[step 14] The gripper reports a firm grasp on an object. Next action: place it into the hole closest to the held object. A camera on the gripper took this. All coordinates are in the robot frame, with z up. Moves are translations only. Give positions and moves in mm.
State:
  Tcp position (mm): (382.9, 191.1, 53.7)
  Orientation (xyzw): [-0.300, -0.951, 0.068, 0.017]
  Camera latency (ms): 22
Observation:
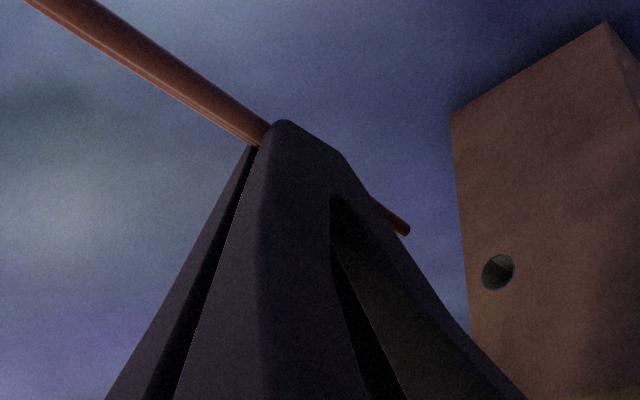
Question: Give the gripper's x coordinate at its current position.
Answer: 382.9
